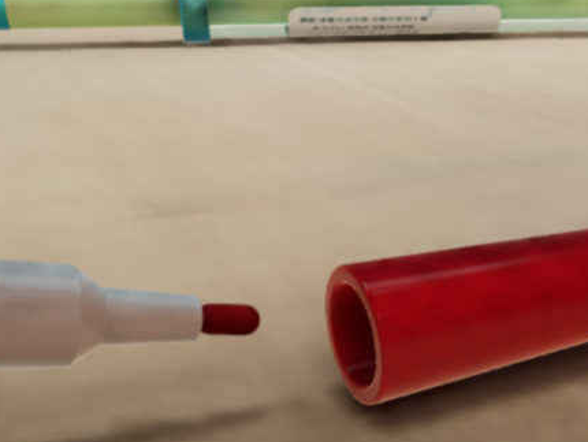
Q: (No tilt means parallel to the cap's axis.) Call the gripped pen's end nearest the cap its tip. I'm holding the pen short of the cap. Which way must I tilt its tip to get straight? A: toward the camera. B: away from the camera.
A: A
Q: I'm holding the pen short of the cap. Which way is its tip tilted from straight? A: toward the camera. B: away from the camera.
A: B
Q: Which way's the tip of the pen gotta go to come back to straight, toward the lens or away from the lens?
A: Toward
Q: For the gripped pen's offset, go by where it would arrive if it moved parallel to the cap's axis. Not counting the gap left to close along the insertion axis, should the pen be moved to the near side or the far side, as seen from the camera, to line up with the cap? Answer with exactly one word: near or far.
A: near
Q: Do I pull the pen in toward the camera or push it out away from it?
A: Pull it in toward the camera, 5.9 mm.
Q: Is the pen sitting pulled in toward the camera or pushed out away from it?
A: Pushed out away from the camera, 5.9 mm.
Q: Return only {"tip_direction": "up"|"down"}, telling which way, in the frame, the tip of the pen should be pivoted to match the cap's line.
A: {"tip_direction": "up"}
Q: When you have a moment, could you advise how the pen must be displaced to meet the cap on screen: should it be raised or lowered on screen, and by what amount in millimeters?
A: Lowered, 4.1 mm
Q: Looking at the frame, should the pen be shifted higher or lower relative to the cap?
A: Lower
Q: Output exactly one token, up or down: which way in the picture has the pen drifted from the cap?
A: up
